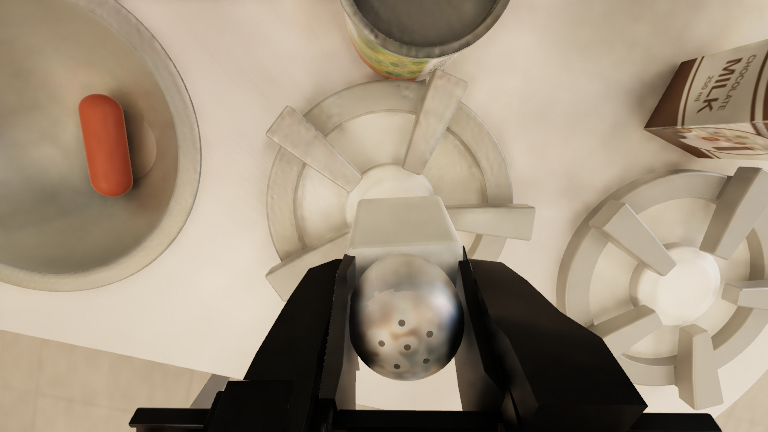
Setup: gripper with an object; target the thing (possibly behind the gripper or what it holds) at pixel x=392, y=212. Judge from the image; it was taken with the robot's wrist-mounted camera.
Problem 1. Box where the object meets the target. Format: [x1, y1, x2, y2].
[280, 120, 560, 400]
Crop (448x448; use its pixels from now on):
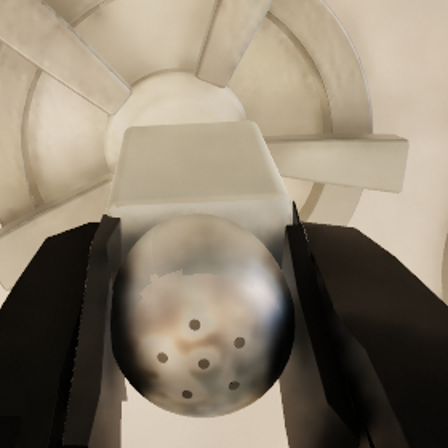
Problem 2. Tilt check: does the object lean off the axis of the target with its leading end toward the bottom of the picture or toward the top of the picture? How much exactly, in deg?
Up, 2°
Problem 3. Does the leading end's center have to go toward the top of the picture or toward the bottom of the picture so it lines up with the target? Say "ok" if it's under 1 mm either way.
Up
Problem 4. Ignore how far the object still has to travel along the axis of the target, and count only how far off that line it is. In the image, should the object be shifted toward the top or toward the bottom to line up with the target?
Toward the top
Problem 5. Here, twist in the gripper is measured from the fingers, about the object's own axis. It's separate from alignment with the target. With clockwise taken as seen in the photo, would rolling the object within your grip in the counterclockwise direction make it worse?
Yes
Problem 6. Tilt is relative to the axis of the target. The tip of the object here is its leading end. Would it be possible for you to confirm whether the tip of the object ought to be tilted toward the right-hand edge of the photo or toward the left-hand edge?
It ought to be tilted toward the left-hand edge.
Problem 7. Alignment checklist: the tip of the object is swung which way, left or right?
right
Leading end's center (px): [193, 187]
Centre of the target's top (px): [179, 147]
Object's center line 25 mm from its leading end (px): [196, 221]
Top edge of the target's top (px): [179, 91]
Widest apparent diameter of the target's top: 110 px
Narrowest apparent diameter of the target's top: 106 px
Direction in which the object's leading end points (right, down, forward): [0.02, -0.22, 0.97]
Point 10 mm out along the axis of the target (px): [181, 153]
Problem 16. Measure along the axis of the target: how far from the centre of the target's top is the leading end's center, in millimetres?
Hard to tell when looking along the axis: roughly 28 to 47 mm. A look from the side would help.
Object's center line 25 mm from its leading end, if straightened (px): [203, 218]
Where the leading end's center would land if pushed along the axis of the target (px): [182, 157]
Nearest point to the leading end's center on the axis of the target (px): [189, 176]
